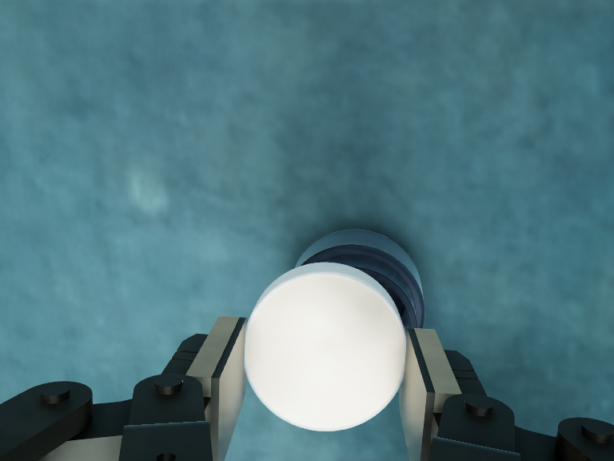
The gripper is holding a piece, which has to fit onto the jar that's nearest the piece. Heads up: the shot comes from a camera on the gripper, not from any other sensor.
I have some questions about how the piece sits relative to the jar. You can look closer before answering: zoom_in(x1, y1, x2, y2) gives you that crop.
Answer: zoom_in(170, 181, 450, 461)
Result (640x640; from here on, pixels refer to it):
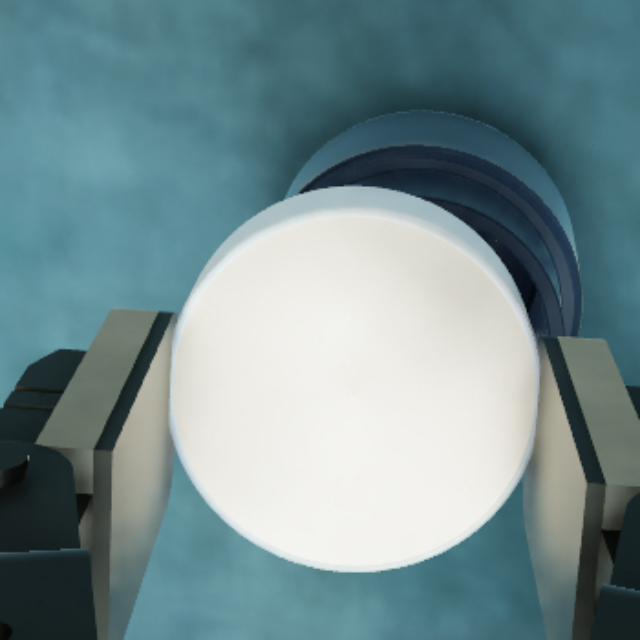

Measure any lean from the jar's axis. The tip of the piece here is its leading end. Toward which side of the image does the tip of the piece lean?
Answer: Left

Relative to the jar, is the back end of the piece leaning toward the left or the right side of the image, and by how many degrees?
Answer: Toward the right side, 3 degrees

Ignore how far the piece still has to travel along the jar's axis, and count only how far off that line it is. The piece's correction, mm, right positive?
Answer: 6 mm

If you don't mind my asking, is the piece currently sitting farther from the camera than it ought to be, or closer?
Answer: closer

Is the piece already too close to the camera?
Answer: Yes

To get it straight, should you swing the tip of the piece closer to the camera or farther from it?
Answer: closer

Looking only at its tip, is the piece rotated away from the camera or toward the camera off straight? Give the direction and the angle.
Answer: Away from the camera, 8°
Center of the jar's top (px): [413, 339]
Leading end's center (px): [355, 359]
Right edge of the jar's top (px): [564, 365]
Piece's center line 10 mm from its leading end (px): [353, 387]
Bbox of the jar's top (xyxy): [265, 196, 565, 474]
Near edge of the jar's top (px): [436, 197]
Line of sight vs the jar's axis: 24°
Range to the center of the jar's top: 17.6 cm
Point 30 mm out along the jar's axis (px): [398, 460]

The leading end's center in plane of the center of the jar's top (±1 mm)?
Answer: No
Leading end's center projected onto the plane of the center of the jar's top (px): [362, 322]
